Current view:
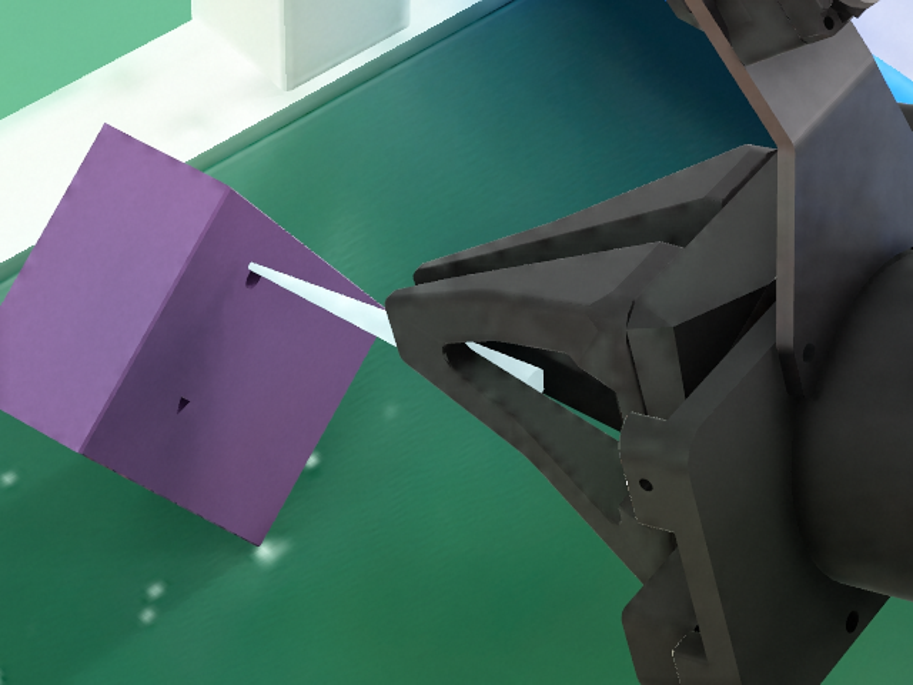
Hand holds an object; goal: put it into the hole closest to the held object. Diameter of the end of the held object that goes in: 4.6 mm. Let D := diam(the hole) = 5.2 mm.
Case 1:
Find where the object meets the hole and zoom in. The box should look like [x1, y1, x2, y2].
[230, 170, 460, 400]
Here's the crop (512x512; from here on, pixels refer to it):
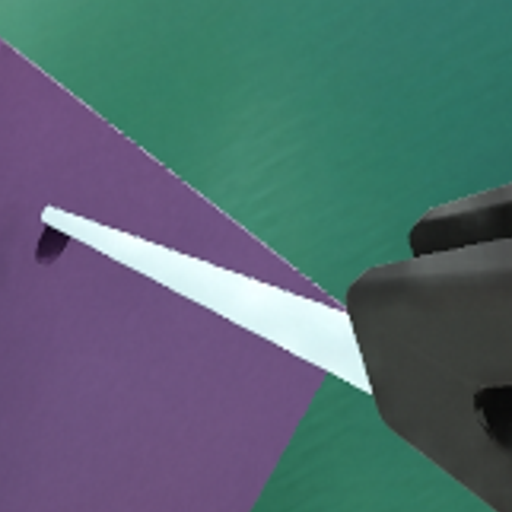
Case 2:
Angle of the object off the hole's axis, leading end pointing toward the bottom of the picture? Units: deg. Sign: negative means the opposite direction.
3
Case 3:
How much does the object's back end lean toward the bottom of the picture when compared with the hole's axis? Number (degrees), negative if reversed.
-3
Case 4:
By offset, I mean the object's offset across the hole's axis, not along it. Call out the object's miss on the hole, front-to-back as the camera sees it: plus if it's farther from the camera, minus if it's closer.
-9.3 mm
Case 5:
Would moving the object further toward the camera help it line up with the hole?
No
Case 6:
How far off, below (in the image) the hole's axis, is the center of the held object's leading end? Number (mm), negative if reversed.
-1.7
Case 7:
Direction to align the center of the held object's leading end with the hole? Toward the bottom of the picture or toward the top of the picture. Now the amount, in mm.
Down, 1.7 mm
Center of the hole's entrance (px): [54, 239]
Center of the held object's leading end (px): [46, 213]
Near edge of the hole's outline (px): [41, 233]
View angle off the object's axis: 60°
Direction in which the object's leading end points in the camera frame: [-0.82, -0.36, 0.45]
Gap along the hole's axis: 3.0 mm
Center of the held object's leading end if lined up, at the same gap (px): [81, 253]
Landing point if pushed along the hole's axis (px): [19, 199]
